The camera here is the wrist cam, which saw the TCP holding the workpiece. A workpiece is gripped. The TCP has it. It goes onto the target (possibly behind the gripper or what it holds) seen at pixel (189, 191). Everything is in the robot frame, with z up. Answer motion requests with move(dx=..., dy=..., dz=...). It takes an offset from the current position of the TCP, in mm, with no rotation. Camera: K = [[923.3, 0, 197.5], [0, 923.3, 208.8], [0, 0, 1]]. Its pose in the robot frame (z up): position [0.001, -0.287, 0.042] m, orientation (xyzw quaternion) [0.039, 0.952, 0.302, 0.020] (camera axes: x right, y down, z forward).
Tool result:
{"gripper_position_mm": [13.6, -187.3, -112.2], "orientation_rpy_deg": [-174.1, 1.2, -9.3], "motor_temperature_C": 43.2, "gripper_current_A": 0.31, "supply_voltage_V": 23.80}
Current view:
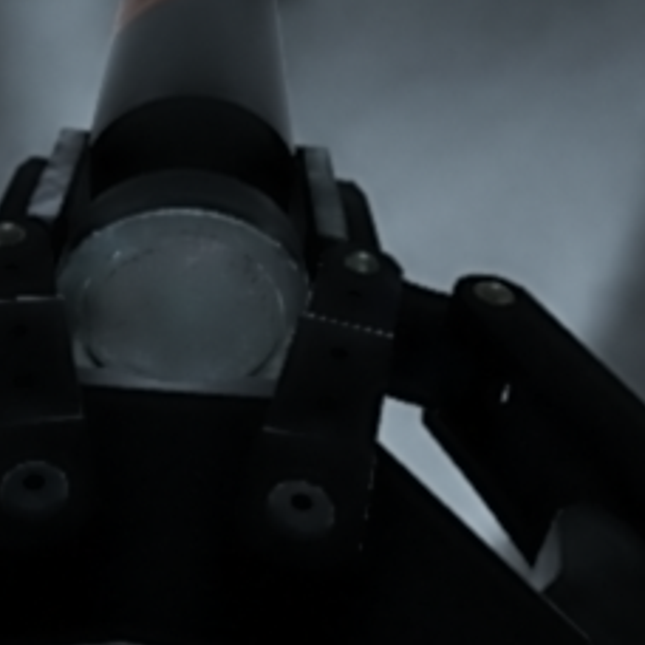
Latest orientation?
[-174.1, 1.2, -9.3]

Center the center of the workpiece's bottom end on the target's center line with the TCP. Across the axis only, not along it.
move(dx=-0.8, dy=-2.0, dz=0.0)
